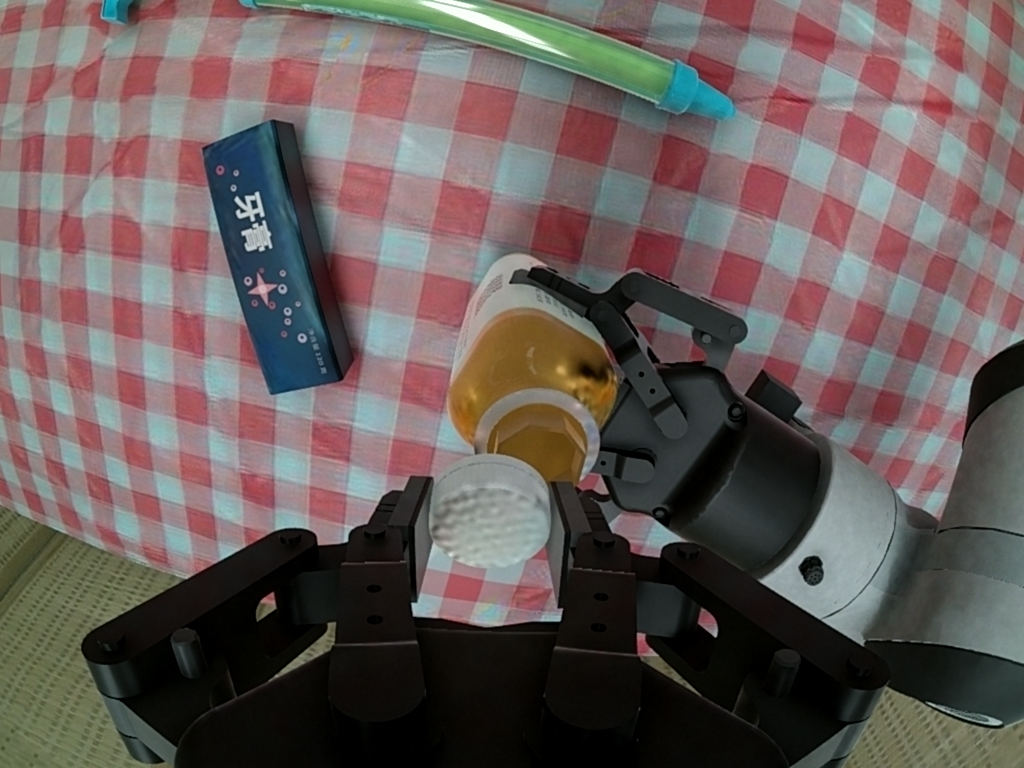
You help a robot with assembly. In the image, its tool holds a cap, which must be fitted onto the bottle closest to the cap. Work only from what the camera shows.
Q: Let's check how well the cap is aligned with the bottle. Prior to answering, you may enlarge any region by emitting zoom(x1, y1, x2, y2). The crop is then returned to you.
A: zoom(350, 340, 680, 670)
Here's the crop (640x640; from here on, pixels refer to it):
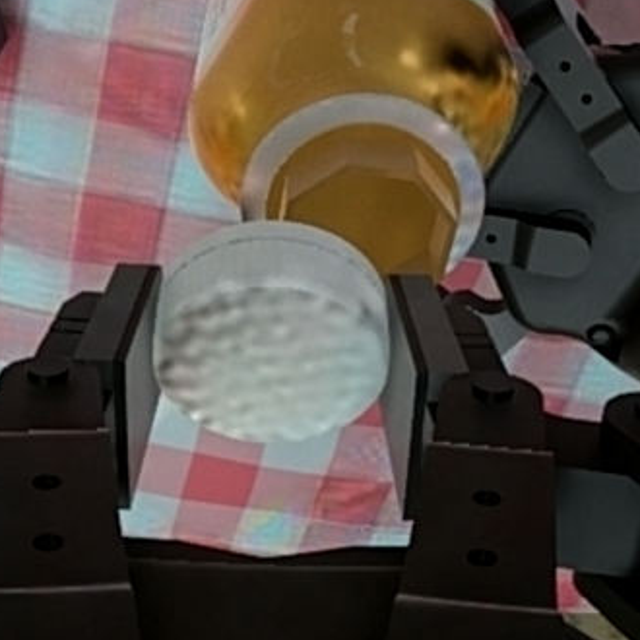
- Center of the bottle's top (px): (366, 243)
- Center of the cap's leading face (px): (272, 309)
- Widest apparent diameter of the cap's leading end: 227 px
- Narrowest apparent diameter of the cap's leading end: 167 px
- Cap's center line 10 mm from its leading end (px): (270, 354)
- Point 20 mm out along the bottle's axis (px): (373, 318)
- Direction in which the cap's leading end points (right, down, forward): [-0.01, -0.50, 0.87]
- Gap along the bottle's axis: 10.6 mm
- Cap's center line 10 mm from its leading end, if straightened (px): (270, 350)
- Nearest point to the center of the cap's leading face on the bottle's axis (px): (370, 281)
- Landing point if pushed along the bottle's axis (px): (274, 270)

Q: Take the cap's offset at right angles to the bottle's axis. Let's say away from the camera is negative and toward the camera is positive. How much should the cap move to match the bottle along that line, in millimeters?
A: +4.9 mm

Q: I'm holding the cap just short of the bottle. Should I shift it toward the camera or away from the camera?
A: I should shift it toward the camera.

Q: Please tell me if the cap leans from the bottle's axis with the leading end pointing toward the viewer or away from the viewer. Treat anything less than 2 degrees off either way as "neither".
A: Toward

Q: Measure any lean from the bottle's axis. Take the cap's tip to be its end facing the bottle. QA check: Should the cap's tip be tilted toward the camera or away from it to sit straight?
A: The tip should be tilted 5° away from the camera.

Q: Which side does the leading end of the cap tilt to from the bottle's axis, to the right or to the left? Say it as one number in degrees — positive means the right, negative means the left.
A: 0
